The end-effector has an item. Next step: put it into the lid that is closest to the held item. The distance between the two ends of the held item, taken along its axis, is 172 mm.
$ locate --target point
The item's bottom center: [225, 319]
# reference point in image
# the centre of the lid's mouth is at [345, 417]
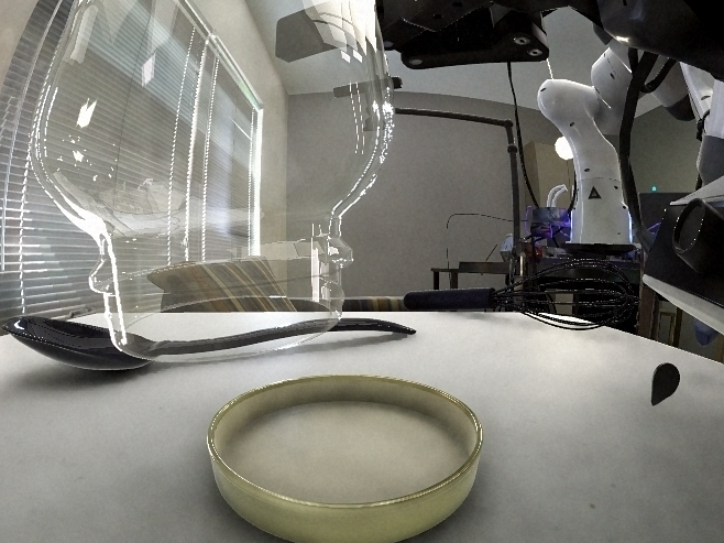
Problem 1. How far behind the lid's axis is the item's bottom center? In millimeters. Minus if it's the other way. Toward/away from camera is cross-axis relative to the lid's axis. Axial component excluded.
11
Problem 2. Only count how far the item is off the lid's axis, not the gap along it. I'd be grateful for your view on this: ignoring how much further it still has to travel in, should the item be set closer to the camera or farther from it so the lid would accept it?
closer
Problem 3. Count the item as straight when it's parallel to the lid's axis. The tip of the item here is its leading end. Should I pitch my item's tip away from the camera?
No.
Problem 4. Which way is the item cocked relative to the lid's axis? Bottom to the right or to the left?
right
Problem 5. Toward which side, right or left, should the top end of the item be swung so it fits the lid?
right
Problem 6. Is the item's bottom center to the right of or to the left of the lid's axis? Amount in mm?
28 mm left
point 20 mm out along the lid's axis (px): [344, 337]
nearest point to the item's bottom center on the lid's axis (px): [344, 322]
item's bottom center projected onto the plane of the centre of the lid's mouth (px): [233, 405]
